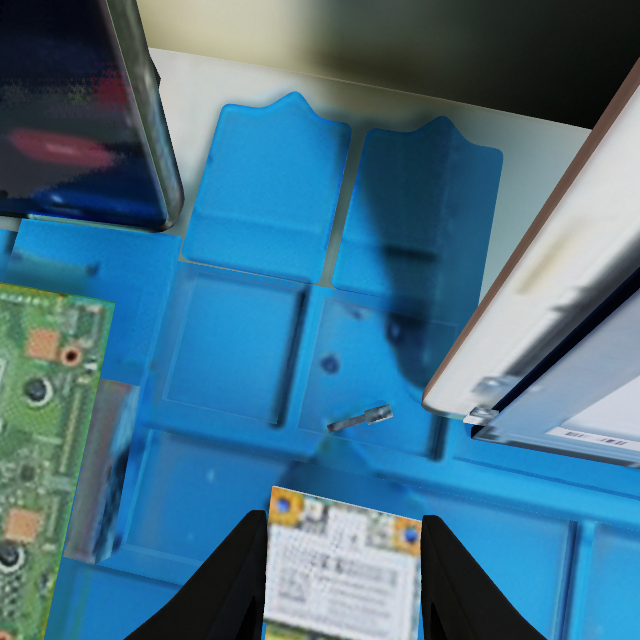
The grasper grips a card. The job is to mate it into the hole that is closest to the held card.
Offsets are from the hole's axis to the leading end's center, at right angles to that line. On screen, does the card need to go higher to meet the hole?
Yes

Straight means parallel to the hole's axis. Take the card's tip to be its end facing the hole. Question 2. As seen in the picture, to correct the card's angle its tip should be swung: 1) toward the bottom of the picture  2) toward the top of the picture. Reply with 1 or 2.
2

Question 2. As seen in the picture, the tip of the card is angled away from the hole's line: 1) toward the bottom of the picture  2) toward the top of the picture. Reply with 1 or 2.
1

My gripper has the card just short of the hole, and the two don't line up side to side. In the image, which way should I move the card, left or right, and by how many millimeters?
Right, 0.8 mm
